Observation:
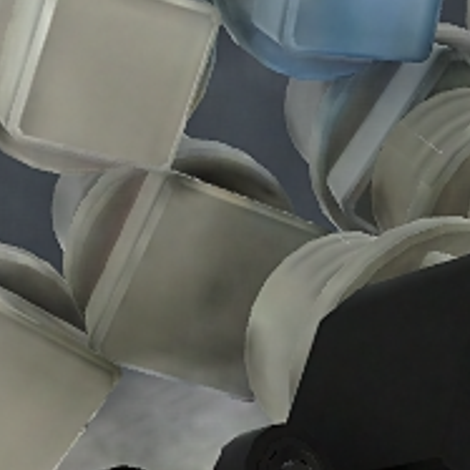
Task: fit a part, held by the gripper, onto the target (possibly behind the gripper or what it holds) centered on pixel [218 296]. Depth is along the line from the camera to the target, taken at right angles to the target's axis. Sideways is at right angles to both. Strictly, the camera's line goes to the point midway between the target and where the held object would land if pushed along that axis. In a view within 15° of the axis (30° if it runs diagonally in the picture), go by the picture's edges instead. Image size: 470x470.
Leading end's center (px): (335, 336)
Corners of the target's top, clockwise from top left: (173, 171), (345, 237), (259, 410), (86, 358)
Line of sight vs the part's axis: 33 degrees
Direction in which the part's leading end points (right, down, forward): [-0.53, -0.25, 0.81]
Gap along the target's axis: 22.0 mm
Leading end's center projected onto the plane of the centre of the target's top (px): (246, 246)
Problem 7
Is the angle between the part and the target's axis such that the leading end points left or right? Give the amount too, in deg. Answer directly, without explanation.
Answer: 12 degrees left
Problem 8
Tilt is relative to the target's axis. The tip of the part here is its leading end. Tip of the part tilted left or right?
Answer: Left
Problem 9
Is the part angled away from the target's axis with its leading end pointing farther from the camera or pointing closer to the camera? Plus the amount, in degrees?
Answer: 4 degrees farther
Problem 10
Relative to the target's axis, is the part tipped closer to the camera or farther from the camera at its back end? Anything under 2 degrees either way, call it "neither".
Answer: Closer
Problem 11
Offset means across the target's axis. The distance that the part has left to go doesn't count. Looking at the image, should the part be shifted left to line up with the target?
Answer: Yes
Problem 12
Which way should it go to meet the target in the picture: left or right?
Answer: Left
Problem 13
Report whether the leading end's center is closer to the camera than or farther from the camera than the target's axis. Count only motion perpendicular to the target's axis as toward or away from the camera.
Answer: Closer
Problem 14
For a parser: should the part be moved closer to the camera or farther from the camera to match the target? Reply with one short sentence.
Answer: It should be moved farther from the camera.
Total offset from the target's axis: 5.9 mm
